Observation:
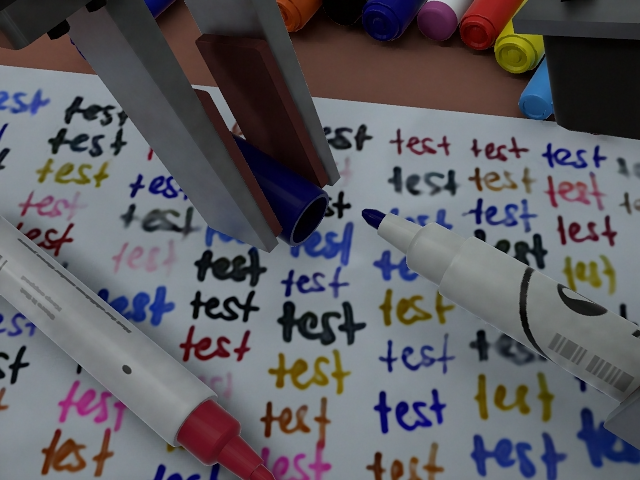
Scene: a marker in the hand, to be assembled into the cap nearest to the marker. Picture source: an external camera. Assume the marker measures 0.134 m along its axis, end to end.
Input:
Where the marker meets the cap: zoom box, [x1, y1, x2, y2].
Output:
[240, 70, 480, 310]
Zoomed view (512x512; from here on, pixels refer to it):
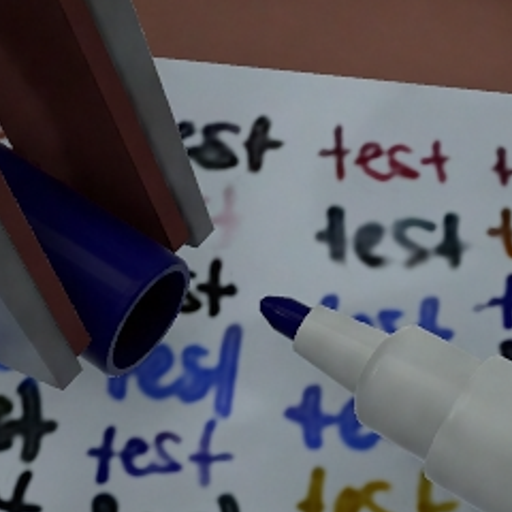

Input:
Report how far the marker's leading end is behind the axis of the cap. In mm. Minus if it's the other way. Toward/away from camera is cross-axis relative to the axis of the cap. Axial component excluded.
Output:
2

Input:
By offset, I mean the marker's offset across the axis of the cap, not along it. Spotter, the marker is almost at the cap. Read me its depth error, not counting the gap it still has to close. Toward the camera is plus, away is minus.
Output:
-2 mm

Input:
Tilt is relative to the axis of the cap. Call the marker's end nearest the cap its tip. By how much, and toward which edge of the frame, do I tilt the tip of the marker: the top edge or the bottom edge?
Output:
3° toward the top edge

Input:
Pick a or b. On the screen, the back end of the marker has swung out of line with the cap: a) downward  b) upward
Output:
b

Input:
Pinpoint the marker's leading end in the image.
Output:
(259, 300)

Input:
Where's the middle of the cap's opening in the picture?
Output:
(149, 320)

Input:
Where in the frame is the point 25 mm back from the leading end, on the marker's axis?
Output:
(445, 407)

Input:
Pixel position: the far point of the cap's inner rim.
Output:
(165, 329)

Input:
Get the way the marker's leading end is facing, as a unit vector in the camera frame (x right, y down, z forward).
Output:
[-0.80, -0.49, 0.35]

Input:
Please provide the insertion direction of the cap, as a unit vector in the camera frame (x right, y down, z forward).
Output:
[-0.78, -0.54, 0.31]

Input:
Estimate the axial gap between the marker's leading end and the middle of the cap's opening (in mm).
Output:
9 mm

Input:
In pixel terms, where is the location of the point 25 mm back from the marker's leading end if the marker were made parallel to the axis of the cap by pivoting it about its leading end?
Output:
(439, 418)

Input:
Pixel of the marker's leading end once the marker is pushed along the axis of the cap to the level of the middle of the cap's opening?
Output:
(197, 259)
